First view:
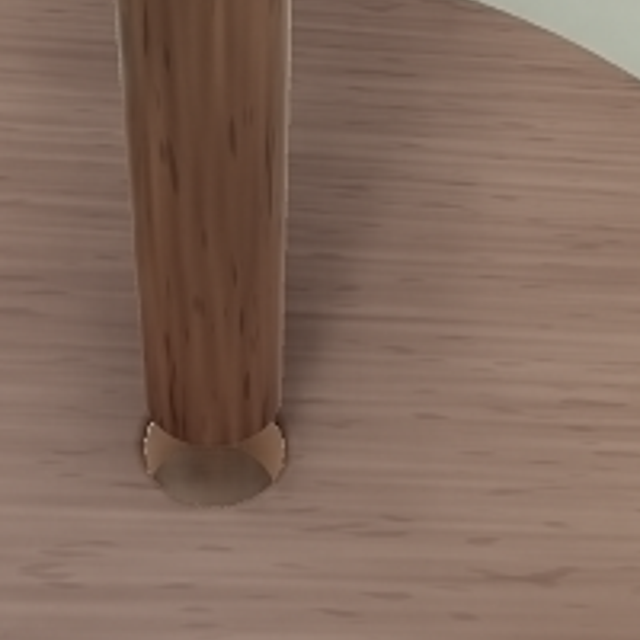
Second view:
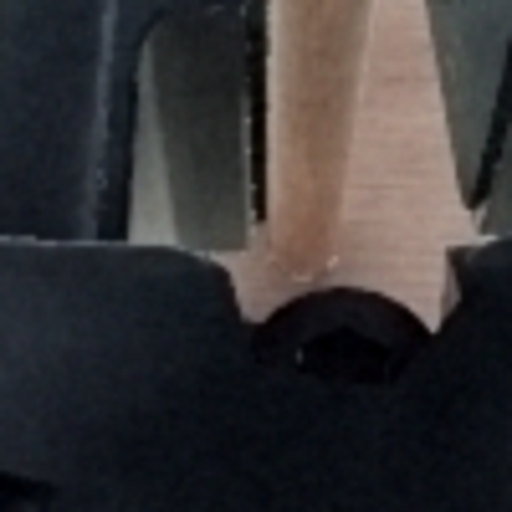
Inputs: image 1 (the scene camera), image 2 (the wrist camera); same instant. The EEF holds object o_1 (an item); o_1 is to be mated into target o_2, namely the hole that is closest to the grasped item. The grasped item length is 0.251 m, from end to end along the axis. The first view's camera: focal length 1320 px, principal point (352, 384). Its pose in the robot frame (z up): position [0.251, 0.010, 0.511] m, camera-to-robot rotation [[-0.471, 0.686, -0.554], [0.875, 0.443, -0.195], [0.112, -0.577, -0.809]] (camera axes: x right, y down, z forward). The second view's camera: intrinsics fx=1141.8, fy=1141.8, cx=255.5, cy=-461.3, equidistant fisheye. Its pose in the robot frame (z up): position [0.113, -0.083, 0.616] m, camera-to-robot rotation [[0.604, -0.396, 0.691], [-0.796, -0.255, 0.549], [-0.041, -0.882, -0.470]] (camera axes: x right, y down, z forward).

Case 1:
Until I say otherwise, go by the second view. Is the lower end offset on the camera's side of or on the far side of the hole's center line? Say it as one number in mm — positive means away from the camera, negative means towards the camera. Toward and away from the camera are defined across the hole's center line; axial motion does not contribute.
-1.8

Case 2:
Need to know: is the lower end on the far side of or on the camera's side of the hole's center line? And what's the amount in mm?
camera's side, 1.8 mm

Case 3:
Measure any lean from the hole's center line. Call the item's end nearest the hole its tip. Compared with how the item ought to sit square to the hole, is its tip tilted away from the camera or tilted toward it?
Away from the camera

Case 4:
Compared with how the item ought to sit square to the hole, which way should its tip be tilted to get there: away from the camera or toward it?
Toward it

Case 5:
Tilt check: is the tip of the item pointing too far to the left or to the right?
left
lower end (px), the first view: (213, 401)
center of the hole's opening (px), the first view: (215, 442)
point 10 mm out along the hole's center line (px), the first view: (218, 378)
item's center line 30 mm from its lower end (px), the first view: (206, 111)
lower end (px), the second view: (303, 248)
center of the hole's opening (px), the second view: (303, 249)
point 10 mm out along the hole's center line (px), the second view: (302, 226)
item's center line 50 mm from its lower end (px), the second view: (310, 160)
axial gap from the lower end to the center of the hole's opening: 4.0 mm
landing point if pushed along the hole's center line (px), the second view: (303, 257)
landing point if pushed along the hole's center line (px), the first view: (212, 425)
